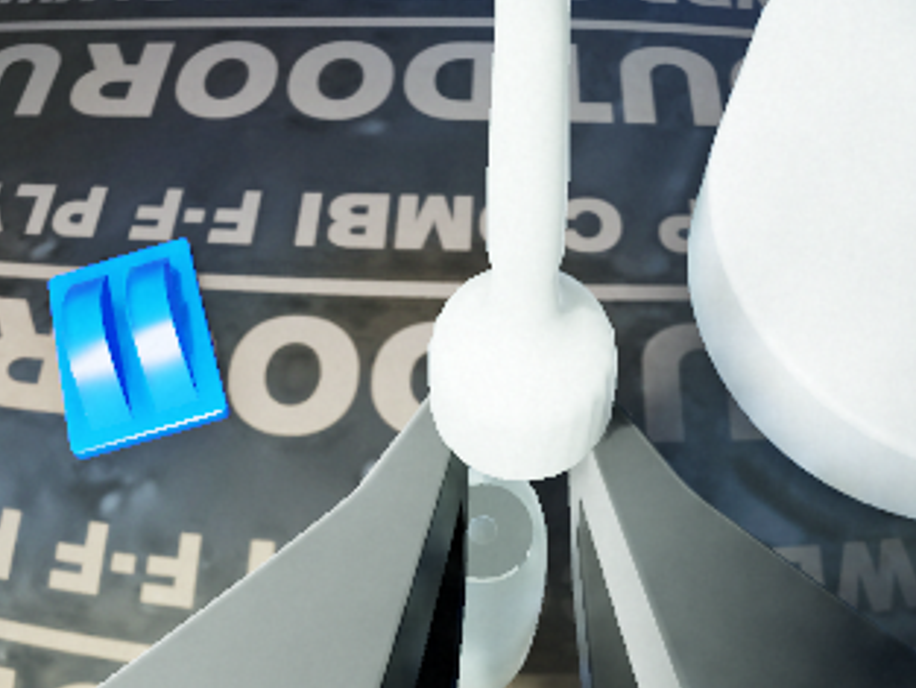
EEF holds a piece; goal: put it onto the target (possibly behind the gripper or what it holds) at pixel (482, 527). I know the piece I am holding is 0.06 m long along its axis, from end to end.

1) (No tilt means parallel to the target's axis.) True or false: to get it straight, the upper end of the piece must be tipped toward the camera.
True

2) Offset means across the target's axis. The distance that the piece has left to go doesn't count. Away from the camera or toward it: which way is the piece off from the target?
away

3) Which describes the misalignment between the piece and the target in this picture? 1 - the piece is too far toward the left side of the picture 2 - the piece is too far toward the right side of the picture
2
